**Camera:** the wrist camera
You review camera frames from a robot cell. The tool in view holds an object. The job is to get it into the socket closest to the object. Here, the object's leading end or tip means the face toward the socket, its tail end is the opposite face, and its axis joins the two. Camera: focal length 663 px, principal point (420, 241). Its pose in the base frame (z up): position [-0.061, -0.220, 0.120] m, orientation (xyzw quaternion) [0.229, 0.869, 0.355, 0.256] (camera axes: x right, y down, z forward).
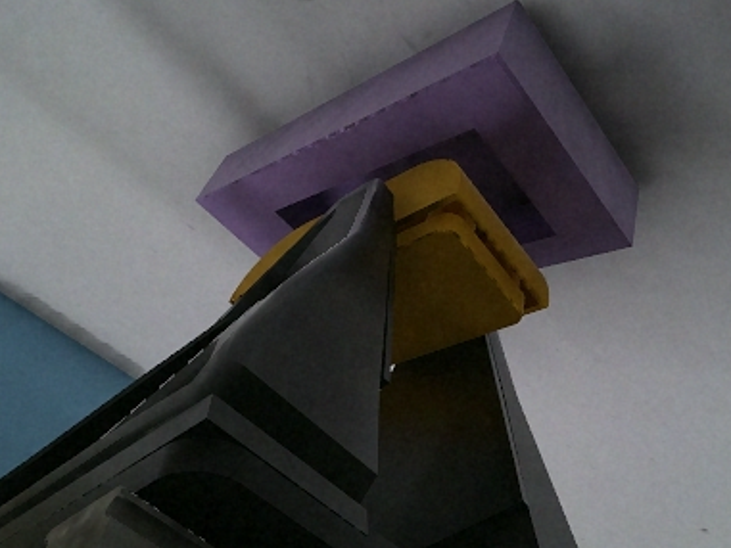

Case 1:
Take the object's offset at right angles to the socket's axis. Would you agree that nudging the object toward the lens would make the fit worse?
Yes
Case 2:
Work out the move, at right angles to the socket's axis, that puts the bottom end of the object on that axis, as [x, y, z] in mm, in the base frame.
[1.6, 0.5, 0.0]
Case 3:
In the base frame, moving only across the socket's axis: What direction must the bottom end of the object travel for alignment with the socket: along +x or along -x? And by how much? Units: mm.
1.6 mm +x
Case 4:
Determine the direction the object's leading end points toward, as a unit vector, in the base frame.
[0.16, 0.07, -0.98]
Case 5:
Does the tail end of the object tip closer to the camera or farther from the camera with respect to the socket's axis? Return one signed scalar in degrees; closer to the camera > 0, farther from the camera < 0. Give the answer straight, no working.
10
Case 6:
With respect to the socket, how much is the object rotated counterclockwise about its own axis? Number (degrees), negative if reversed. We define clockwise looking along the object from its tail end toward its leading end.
1
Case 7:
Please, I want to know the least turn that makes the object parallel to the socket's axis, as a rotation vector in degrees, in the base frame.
[-4, 9, 0]
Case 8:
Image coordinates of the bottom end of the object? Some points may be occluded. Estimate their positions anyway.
(398, 246)
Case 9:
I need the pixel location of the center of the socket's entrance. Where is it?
(405, 222)
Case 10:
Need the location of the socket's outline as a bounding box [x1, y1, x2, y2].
[274, 127, 557, 288]
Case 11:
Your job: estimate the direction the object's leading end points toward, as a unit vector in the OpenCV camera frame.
[0.20, -0.64, 0.74]
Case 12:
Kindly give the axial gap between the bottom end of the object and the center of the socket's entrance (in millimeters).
8.7
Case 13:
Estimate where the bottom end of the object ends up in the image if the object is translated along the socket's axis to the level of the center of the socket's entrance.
(408, 219)
